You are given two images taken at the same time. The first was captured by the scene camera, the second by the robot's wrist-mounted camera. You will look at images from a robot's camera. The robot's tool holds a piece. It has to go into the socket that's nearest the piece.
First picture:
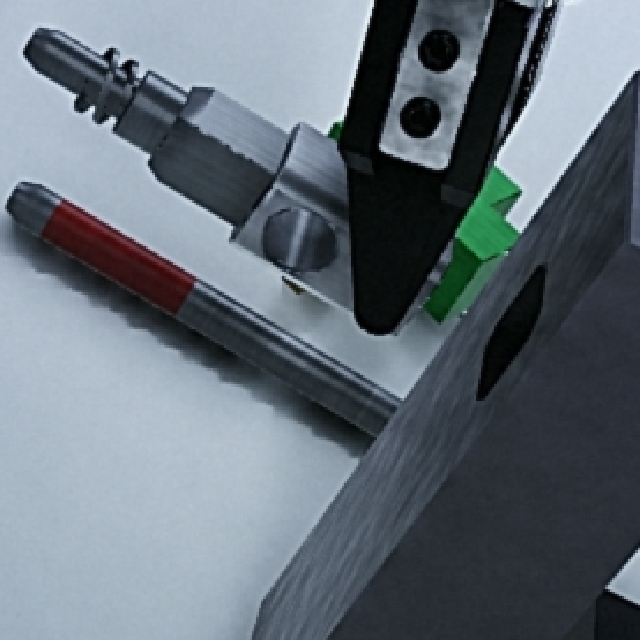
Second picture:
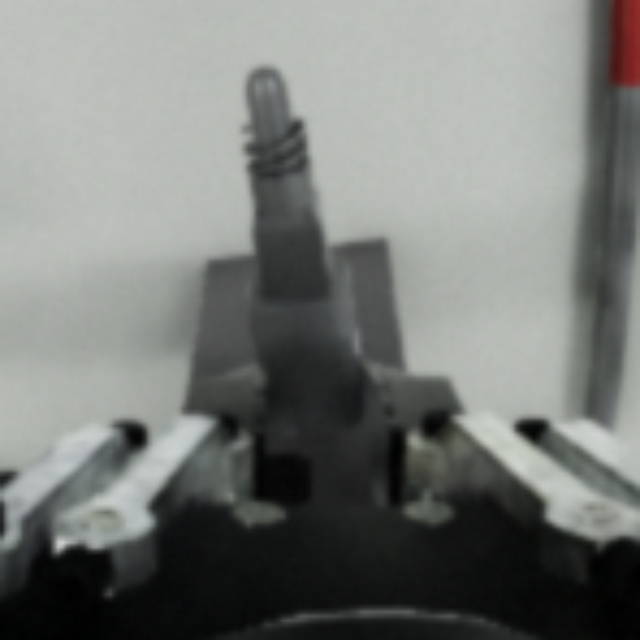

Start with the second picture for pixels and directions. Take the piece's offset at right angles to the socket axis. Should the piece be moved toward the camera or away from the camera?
toward the camera

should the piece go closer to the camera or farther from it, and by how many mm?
closer to the camera, 6 mm

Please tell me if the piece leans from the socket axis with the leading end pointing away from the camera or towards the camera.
away

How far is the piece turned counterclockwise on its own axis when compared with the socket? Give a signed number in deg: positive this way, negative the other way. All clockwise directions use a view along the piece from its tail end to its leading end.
-0.7

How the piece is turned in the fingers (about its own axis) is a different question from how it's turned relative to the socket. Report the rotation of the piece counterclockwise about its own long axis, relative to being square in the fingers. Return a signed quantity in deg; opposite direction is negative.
-1.5
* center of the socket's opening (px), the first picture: [511, 331]
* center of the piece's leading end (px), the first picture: [425, 278]
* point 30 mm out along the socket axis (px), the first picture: [330, 236]
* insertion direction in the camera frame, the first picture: [0.88, 0.47, 0.11]
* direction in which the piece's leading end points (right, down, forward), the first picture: [0.84, 0.52, 0.15]
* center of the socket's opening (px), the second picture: [262, 484]
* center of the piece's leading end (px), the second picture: [317, 404]
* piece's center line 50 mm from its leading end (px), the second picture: [280, 175]
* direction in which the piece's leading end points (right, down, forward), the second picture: [0.18, 0.91, 0.38]
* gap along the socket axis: 12 mm
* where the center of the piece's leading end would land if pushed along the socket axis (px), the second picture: [325, 456]
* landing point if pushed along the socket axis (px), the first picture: [496, 315]
